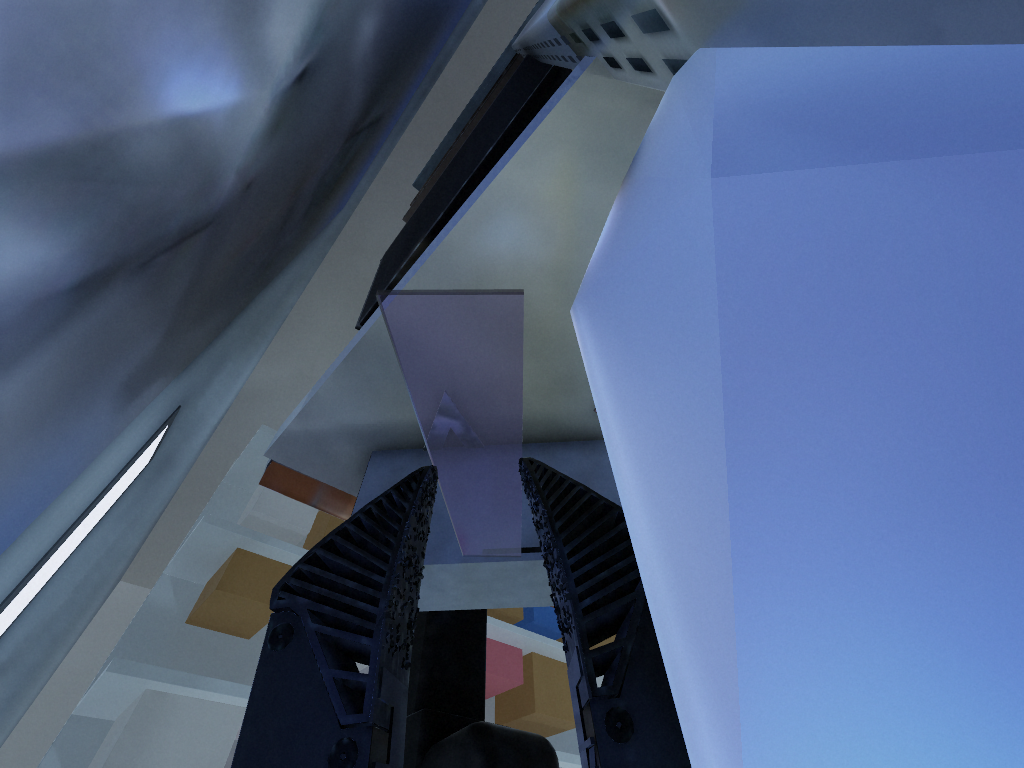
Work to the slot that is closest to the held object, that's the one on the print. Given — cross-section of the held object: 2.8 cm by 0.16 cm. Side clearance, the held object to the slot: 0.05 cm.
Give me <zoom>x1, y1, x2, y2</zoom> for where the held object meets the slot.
<zoom>380, 360, 630, 610</zoom>
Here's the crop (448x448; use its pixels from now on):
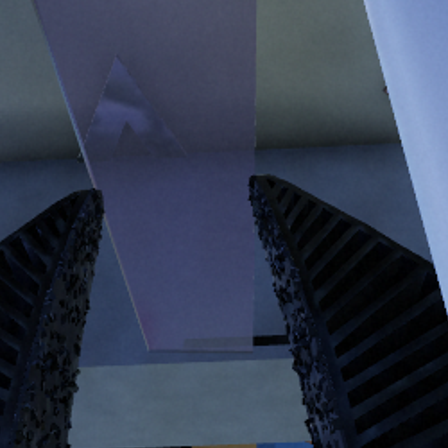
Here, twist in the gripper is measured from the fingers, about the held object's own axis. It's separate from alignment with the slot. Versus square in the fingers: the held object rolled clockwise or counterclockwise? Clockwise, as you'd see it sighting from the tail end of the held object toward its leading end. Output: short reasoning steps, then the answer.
Across its leading end, its midline runs from (149, 349) to (253, 350)
Square in the fingers, that would run from (148, 355) to (252, 345)
So it's rolled about 6° clockwise
Answer: Clockwise
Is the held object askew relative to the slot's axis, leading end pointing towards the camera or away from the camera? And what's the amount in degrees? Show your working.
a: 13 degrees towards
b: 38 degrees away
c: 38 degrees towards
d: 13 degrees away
Leading end at (200, 350)
50 mm back along its center line: (189, 278)
If it were straight, that would be at (182, 232)
The difference has a component of 42.8 px towards the camera
At about 3.71 px/mm, that's 42.8 / 3.71 = 11.5 mm
Its tail end leans asin(11.5 / 50) = 13° that way, so its leading end points away from the camera
Answer: d
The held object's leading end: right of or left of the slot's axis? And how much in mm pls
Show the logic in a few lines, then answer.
Leading end at (200, 350), slot at (244, 341)
Gap along the axis ≈ 3.1 mm
Pushed straight in, it lands at (201, 356)
Its miss has a component of 44.3 px left
Scale that way ≈ 3.67 px/mm
Offset = 44.3 / 3.67 = 12.1 mm
Answer: 12.1 mm left
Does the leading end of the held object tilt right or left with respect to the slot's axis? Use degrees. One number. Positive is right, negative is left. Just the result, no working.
-1
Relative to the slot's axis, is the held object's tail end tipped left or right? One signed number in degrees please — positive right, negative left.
1
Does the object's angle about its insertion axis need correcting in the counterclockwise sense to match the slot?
Yes.
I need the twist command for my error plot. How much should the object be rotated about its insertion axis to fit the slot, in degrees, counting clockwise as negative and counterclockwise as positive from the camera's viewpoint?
2°
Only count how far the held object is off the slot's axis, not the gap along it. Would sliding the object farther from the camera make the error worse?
No
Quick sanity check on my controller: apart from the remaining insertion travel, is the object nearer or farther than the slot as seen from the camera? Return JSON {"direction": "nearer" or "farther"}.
{"direction": "nearer"}
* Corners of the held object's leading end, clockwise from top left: (149, 346), (253, 347), (253, 353), (148, 352)
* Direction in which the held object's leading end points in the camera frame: [0.01, 0.63, 0.78]
